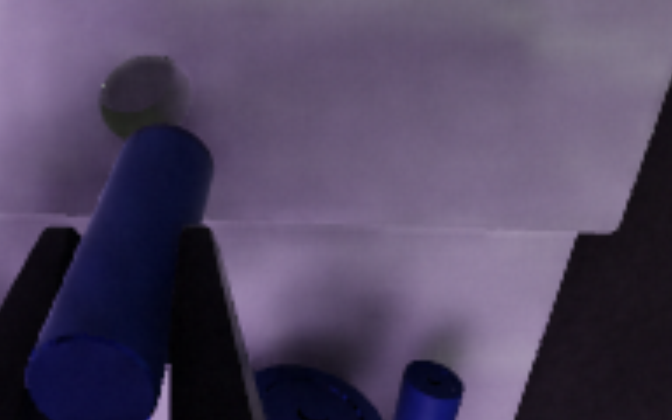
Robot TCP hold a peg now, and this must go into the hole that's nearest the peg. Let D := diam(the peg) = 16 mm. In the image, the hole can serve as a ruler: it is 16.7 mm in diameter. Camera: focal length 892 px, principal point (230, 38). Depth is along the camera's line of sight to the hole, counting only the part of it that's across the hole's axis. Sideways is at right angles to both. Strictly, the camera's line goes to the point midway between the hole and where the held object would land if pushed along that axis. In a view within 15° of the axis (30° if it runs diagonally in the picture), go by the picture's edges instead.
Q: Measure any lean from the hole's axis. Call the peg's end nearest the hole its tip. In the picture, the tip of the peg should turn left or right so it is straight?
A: left

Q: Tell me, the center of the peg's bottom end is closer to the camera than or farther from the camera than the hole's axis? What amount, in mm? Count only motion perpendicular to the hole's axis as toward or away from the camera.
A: farther, 4.6 mm

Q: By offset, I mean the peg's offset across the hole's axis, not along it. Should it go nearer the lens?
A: Yes
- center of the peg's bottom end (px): (166, 164)
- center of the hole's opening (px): (146, 99)
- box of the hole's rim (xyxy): [100, 55, 191, 141]
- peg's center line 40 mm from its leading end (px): (109, 335)
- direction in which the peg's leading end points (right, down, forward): [0.12, -0.41, 0.91]
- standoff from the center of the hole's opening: 16.1 mm
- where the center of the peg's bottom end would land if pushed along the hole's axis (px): (145, 125)
